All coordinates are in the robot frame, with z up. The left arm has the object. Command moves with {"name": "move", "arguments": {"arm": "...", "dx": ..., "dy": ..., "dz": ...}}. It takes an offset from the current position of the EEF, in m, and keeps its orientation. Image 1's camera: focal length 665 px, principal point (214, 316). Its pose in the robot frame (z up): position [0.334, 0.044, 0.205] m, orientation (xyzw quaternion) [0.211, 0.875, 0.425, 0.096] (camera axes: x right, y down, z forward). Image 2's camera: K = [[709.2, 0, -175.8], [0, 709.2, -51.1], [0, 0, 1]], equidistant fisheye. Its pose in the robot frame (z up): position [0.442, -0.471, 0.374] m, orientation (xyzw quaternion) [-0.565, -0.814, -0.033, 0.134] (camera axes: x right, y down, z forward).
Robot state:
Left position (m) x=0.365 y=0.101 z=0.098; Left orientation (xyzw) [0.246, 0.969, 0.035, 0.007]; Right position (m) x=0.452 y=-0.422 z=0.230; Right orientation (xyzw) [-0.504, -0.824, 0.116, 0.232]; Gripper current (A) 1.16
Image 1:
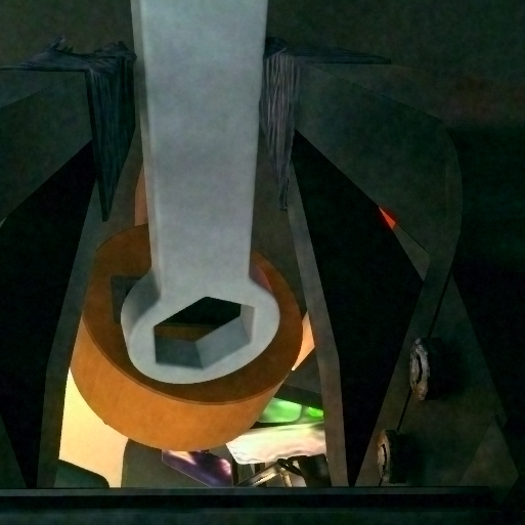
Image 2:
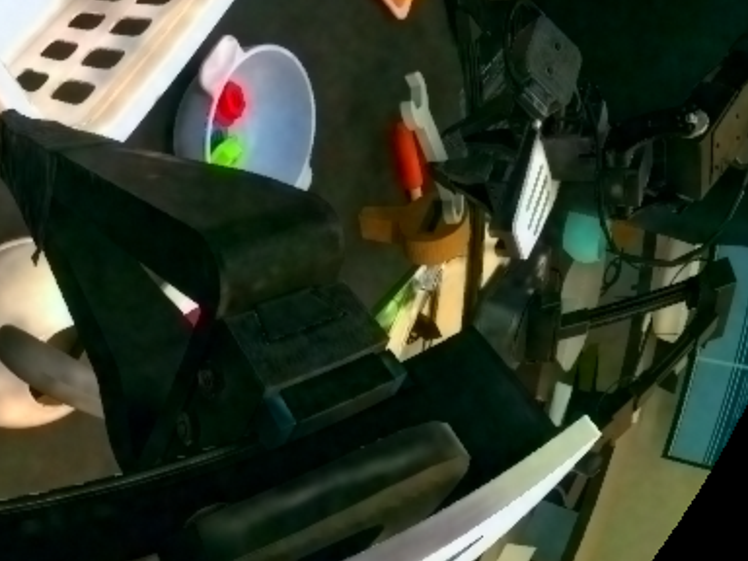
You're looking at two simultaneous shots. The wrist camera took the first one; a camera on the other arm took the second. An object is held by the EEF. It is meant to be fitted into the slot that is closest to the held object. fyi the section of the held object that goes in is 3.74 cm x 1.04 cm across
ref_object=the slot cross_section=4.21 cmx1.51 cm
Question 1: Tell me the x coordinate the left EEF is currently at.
0.365
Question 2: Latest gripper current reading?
1.16 A
